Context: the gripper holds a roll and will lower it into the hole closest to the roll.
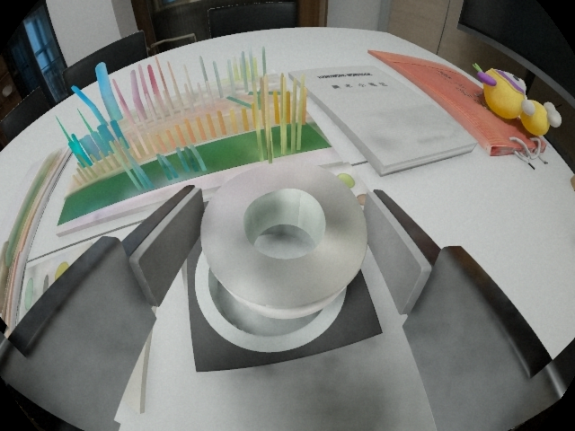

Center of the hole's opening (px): (269, 273)
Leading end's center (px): (284, 251)
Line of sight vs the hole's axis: 20.0°
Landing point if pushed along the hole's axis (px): (285, 261)
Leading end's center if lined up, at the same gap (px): (267, 265)
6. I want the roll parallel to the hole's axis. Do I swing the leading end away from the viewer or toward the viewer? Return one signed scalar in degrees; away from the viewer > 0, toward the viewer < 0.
-0.8
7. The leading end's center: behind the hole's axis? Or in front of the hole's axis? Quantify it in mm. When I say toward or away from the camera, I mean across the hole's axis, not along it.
Behind, 5.5 mm
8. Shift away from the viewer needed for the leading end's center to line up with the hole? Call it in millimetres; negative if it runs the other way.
-5.5
